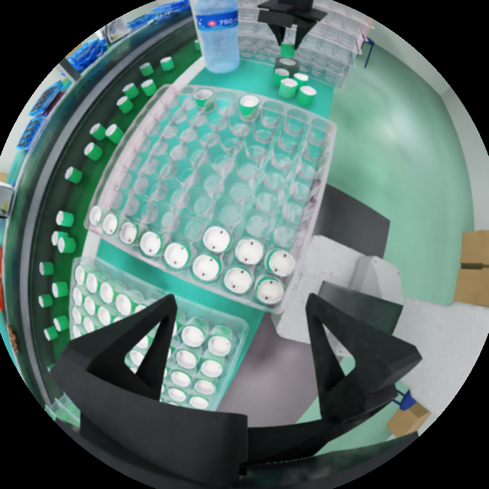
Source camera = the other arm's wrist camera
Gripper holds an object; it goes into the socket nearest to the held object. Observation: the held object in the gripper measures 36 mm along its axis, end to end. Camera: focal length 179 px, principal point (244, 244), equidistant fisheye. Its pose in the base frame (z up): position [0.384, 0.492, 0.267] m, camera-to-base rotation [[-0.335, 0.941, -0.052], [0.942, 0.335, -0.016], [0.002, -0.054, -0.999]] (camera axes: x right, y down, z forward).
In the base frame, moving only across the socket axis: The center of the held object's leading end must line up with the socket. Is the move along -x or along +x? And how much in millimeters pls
Hard to tell from this view: probably between 2.0 mm +x and 24.0 mm +x. A closer look or another angle would help.
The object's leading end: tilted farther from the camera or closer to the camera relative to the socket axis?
closer
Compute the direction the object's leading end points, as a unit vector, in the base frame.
[0.20, 0.12, -0.97]
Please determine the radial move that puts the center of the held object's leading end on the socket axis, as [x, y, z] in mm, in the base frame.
[5.4, 3.2, 0.0]
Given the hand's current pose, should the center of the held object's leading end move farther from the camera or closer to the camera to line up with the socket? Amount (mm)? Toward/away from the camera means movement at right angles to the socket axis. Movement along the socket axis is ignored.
Can't tell exactly from this view: somewhere between 15.0 mm closer and 8.0 mm farther. A closer look or another angle would help.
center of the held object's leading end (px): (287, 57)
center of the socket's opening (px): (287, 61)
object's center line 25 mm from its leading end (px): (288, 47)
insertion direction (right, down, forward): [0.00, 0.05, 1.00]
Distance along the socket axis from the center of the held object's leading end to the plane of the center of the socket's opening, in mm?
Can't tell exactly at this size: roughly 0 to 30 mm. A closer look would settle it.
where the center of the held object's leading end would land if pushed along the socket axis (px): (286, 60)
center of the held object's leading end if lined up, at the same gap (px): (288, 58)
